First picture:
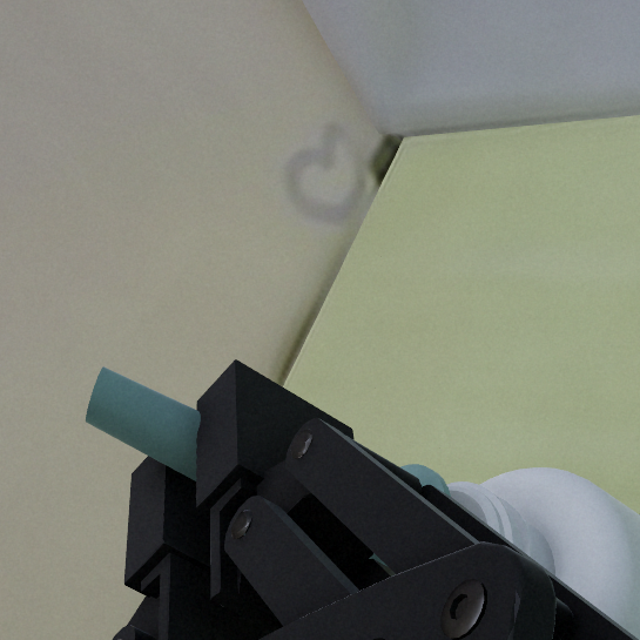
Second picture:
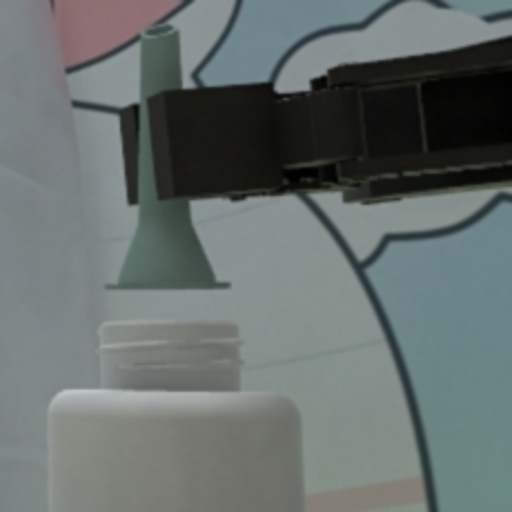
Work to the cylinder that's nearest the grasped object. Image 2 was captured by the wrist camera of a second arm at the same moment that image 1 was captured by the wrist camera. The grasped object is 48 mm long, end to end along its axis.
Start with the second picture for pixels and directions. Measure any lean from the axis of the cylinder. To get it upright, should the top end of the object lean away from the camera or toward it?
away
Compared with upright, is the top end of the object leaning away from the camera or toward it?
toward
